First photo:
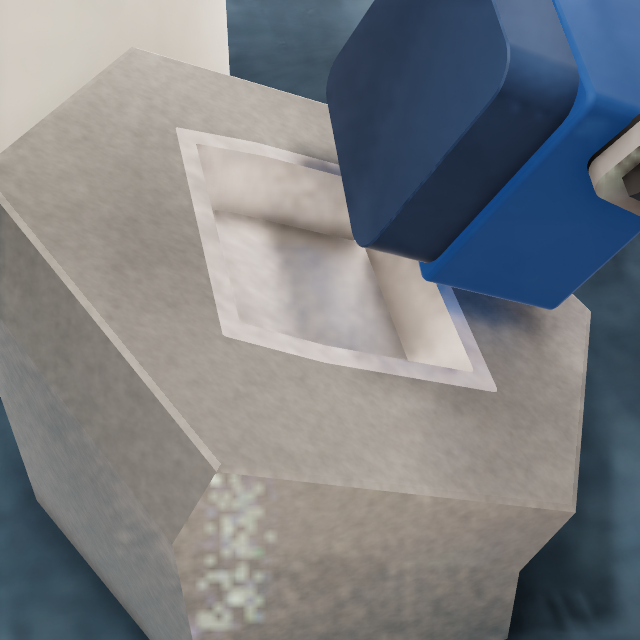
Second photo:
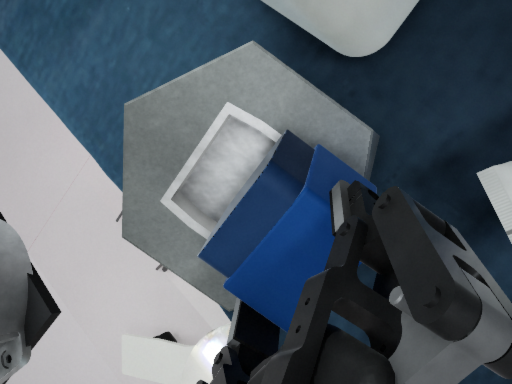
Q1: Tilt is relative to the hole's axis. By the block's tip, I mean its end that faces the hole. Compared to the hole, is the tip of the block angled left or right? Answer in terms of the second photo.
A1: Right.
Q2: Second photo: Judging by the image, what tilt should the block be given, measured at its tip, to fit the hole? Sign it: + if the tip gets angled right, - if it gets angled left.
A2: -3°
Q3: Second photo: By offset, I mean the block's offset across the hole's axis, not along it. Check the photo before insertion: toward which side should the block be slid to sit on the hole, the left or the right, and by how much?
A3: The left, 33.2 mm
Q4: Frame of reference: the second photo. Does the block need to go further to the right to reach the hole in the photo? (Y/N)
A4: N
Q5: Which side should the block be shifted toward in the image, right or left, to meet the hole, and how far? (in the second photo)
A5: Left, 33.2 mm
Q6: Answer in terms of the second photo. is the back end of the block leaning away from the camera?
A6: yes
